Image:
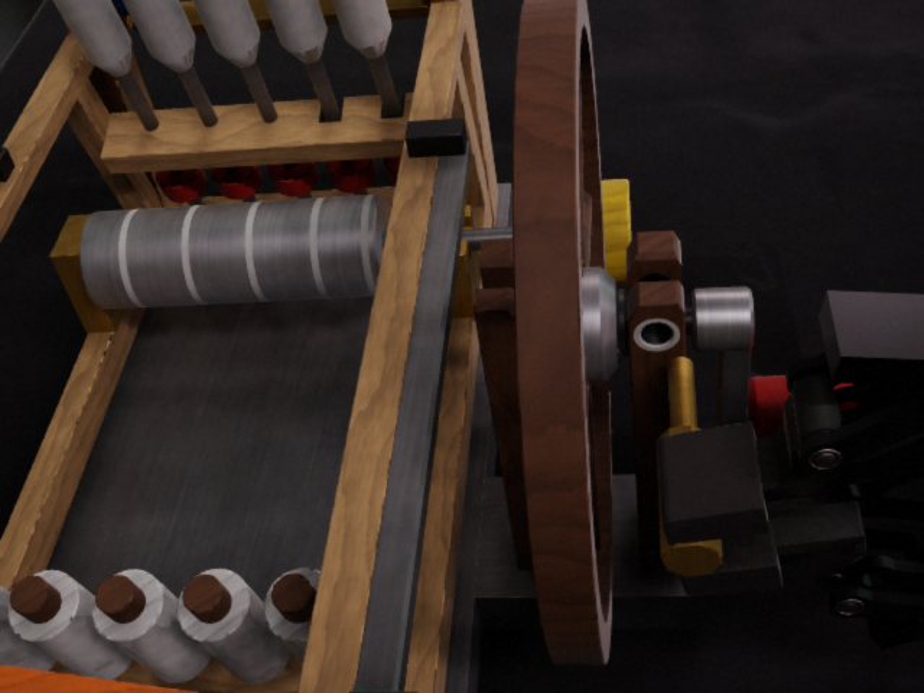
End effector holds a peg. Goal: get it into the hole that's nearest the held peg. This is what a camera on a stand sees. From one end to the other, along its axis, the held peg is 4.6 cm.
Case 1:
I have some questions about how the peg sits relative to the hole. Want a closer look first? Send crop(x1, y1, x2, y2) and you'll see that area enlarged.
crop(590, 300, 760, 470)
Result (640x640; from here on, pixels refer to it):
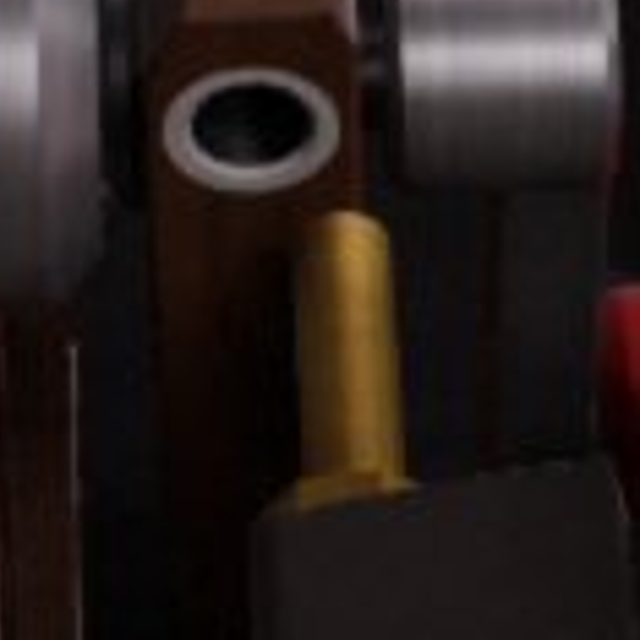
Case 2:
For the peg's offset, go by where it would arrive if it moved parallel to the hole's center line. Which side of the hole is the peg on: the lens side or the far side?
the far side
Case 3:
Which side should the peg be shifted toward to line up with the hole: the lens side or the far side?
the lens side
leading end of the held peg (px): (339, 231)
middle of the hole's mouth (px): (251, 129)
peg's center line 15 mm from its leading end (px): (353, 453)
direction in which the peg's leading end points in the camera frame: [0.08, -0.74, 0.67]
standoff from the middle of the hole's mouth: 0.0016 m
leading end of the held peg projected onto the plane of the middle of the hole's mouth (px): (338, 210)
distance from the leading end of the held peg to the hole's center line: 0.0077 m
